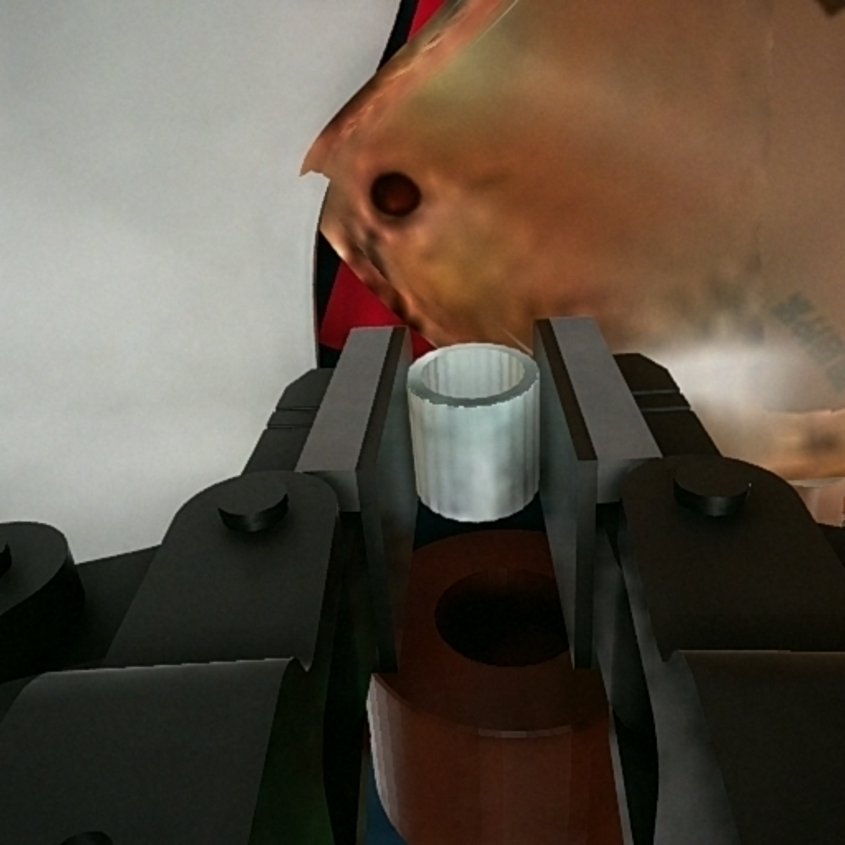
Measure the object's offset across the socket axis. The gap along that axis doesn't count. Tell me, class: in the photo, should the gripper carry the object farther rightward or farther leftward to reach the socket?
It should carry it farther rightward.
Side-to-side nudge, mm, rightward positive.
3.7 mm
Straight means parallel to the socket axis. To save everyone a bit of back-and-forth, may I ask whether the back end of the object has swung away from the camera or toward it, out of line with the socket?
Toward
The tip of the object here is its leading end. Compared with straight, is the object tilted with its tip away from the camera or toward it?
It's tilted with its tip away from the camera.
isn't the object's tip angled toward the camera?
no
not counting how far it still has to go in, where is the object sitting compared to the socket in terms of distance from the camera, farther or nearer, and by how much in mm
farther, 1.8 mm
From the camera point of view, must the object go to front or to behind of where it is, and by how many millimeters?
To front, 1.8 mm
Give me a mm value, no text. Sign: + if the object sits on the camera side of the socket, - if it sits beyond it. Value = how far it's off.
-1.8
